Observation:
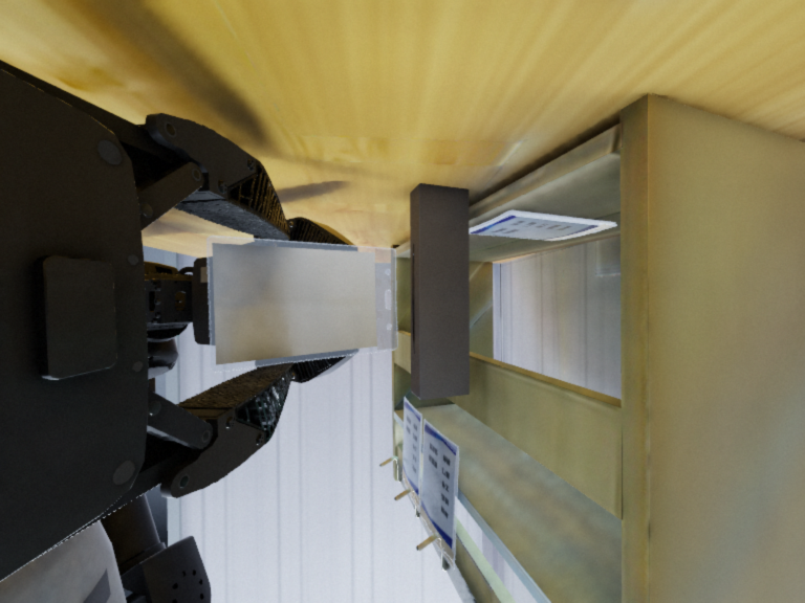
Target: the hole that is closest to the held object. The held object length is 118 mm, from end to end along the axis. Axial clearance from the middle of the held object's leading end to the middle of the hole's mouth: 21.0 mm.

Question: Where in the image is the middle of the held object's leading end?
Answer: (397, 299)
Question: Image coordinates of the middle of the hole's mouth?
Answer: (413, 298)
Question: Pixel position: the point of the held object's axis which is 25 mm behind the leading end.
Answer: (366, 299)
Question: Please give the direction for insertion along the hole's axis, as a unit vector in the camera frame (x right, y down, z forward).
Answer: [0.95, -0.01, 0.32]
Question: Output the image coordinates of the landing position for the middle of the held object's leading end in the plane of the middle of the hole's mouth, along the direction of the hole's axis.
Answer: (423, 298)
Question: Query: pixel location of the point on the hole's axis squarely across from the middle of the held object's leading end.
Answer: (389, 298)
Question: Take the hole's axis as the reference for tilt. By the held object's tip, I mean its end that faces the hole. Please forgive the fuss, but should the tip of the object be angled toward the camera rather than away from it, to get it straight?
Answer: Yes
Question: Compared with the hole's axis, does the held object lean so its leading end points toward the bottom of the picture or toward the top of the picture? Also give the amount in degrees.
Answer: 1° up
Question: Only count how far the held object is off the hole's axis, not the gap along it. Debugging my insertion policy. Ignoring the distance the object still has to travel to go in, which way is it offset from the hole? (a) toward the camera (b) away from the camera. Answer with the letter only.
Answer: a
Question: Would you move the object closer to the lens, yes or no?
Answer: No
